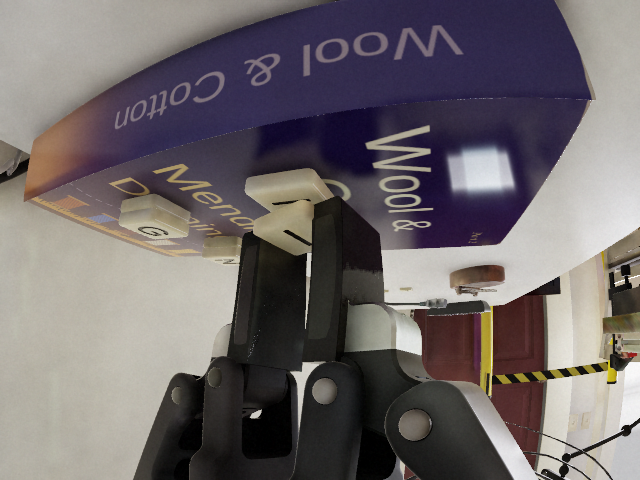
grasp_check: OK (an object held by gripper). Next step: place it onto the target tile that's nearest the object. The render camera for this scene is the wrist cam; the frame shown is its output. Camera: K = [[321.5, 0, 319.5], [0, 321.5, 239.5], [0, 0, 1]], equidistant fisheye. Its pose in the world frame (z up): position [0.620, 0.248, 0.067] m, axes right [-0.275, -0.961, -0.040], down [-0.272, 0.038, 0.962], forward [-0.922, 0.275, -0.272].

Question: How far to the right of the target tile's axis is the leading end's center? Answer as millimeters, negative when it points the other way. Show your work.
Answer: Leading end at (299, 224), target tile at (291, 202)
Gap along the axis ≈ 4.0 mm
Pushed straight on, it lands at (300, 211)
Its miss has a component of 10.1 px to the right
Scale that way ≈ 3.61 px/mm
Offset = 10.1 / 3.61 = 2.8 mm
Final answer: 2.8
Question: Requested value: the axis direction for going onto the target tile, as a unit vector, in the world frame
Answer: [0.00, 0.00, -1.00]
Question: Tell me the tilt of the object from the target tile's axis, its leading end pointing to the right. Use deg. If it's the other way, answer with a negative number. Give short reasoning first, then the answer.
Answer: Leading end at (299, 224)
10 mm back along its center line: (297, 256)
If it were straight, that would be at (297, 258)
The difference has a component of 0.0 px to the left
At about 3.69 px/mm, that's 0.0 / 3.69 = 0.0 mm
Its rear end leans asin(0.0 / 10) = 0° that way
Final answer: 0
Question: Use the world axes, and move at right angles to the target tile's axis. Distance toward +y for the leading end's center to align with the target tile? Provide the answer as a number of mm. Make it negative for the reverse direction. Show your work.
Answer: Move to the right ≈ -2.8 mm, along [-0.37, -0.93, 0.00]
Move away from the viewer ≈ -6.0 mm, along [-0.93, 0.37, 0.00]
y: -2.8 × -0.93 + -6.0 × 0.37 = 0.4 mm
Final answer: 0.4
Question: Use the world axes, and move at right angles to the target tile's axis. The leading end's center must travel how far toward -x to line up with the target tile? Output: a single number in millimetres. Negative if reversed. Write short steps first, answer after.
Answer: Move to the right ≈ -2.8 mm, along [-0.37, -0.93, 0.00]
Move away from the viewer ≈ -6.0 mm, along [-0.93, 0.37, 0.00]
x: -2.8 × -0.37 + -6.0 × -0.93 = 6.6 mm
Final answer: -6.6
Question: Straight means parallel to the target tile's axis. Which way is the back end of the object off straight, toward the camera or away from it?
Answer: Toward the camera, by 11°.
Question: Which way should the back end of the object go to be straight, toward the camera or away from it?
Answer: Away from the camera, by 11°.
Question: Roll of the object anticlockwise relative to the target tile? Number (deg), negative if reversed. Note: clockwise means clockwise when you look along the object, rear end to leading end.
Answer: 18
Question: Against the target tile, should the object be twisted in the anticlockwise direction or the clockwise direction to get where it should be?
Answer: clockwise
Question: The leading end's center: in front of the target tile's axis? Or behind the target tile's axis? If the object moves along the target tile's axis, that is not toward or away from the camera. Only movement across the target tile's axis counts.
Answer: behind
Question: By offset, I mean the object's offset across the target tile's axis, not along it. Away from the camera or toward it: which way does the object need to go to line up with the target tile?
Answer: toward
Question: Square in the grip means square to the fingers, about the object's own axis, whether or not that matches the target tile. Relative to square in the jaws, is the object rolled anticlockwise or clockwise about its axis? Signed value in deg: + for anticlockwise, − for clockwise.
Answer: 1
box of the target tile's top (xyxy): [241, 182, 336, 217]
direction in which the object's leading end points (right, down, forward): [0.02, -0.89, 0.45]
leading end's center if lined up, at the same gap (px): (289, 216)
